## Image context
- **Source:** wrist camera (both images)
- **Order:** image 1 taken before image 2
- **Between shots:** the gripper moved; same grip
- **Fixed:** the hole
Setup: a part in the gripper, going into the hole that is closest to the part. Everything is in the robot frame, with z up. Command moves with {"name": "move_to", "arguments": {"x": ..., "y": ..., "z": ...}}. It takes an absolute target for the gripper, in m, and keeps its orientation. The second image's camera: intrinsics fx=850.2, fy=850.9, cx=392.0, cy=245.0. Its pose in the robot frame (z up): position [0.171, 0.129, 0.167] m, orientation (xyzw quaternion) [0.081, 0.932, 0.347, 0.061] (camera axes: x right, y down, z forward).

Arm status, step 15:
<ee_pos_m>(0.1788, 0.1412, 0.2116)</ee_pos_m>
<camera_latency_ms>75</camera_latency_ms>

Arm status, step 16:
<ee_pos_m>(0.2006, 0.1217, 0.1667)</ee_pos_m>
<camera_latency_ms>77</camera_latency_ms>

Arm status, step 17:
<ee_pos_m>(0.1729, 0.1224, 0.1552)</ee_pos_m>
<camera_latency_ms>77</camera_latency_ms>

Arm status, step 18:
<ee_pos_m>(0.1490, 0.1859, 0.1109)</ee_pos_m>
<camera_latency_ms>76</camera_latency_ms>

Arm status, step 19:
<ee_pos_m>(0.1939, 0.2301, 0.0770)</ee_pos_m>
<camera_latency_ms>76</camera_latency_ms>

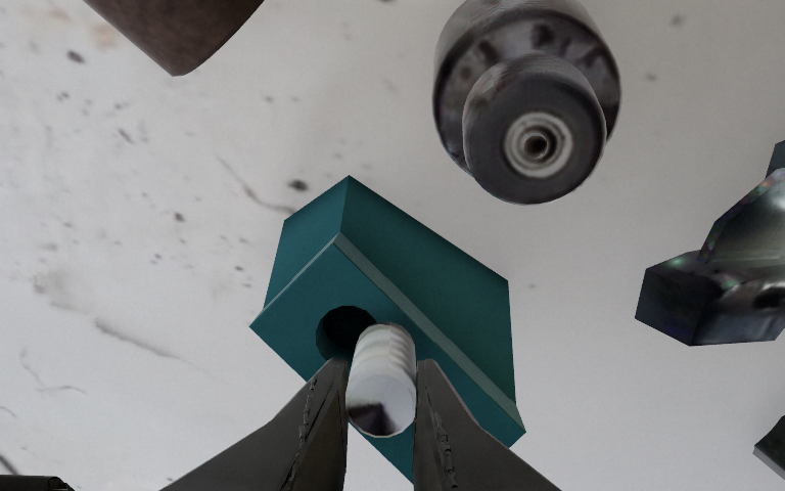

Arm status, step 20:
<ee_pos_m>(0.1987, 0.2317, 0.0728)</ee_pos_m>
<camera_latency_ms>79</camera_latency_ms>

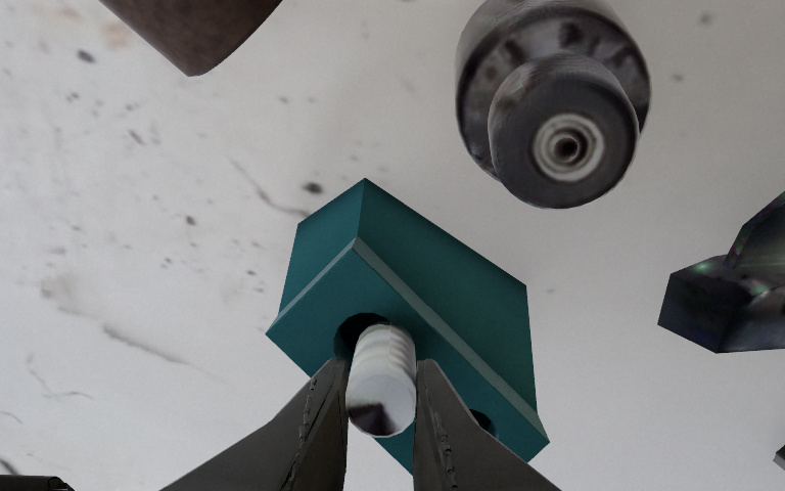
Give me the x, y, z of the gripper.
(0.1987, 0.2317, 0.0728)
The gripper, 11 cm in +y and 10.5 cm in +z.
{"name": "move_to", "arguments": {"x": 0.1987, "y": 0.3417, "z": 0.1778}}
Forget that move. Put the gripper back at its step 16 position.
{"name": "move_to", "arguments": {"x": 0.2006, "y": 0.1217, "z": 0.1667}}
